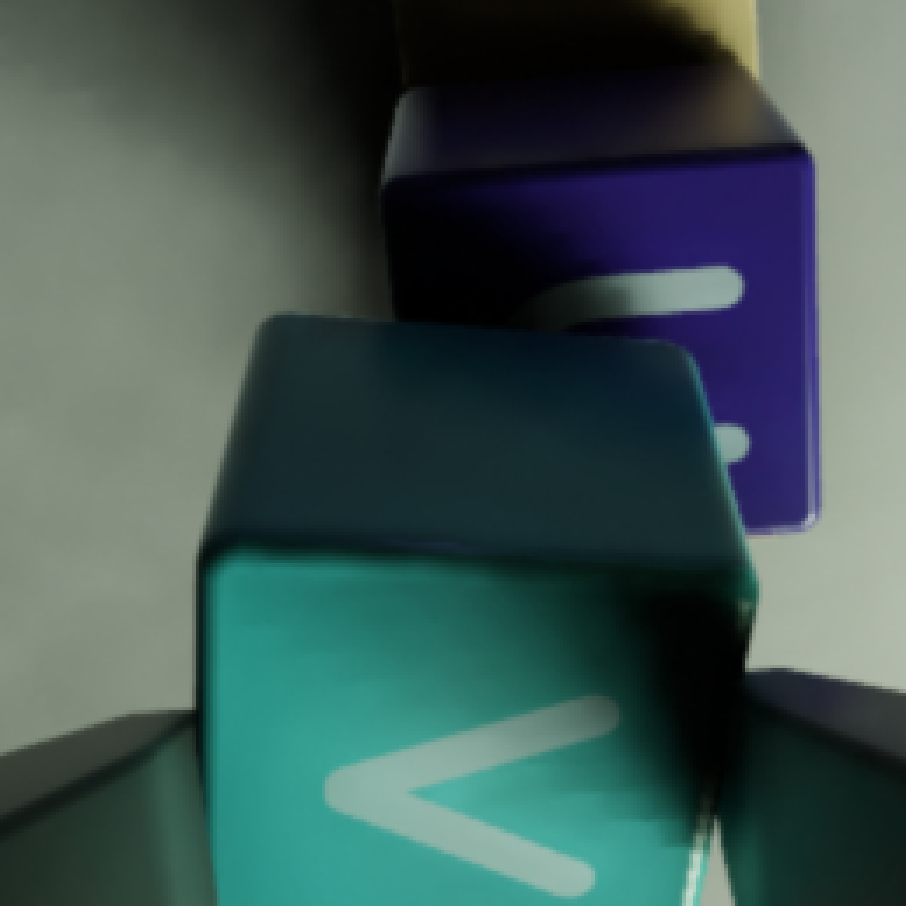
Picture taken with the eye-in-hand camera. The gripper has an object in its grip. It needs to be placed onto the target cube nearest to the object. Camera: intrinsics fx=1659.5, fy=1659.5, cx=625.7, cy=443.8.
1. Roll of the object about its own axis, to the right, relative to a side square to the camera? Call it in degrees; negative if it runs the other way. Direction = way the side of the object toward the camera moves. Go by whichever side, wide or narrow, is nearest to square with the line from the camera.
+5
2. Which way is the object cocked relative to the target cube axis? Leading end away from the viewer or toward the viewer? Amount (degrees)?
Toward, 4°
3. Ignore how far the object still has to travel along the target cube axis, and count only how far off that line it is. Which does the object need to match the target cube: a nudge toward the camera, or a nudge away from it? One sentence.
It needs a nudge toward the camera.
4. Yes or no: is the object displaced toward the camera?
No
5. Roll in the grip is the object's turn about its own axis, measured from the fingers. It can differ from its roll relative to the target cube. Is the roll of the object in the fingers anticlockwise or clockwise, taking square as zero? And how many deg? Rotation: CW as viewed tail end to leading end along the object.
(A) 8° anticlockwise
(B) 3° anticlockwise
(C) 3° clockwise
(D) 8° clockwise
D
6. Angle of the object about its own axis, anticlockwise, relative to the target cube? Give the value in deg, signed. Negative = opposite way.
-11
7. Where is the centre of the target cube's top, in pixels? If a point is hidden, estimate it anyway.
[612, 368]
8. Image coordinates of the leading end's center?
[463, 509]
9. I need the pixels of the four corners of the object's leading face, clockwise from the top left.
[255, 301], [698, 336], [641, 688], [246, 668]
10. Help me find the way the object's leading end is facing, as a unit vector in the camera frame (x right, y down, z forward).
[-0.09, -0.47, 0.88]
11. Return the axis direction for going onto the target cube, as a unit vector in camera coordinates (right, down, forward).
[-0.08, -0.41, 0.91]
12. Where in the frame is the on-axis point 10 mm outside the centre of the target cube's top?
[623, 426]
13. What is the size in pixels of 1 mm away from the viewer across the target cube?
13.5
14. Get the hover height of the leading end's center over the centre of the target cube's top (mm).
1.9 mm
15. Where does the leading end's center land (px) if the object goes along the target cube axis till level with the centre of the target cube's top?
[463, 497]
